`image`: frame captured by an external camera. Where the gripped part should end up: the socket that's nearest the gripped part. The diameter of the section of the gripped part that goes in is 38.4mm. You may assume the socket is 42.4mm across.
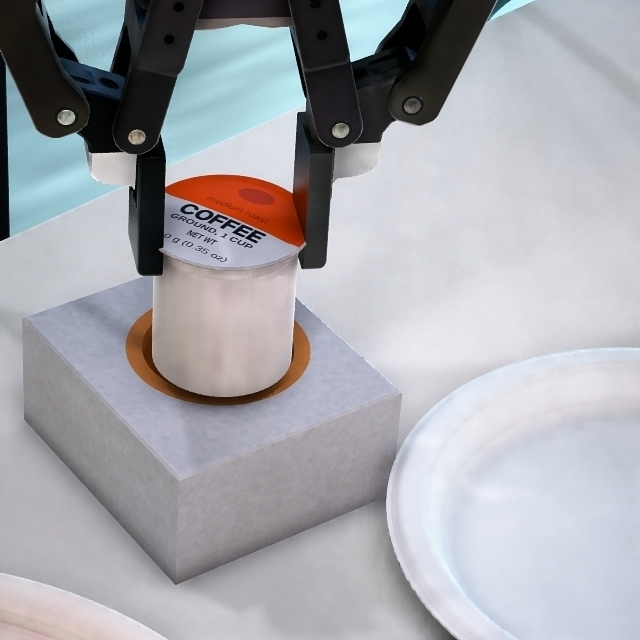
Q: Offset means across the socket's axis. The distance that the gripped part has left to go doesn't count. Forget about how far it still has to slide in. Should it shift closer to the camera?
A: No
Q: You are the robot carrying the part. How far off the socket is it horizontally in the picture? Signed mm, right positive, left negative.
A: +1.1 mm
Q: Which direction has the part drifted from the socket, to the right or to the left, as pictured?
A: It has drifted to the right.
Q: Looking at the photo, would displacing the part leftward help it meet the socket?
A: Yes
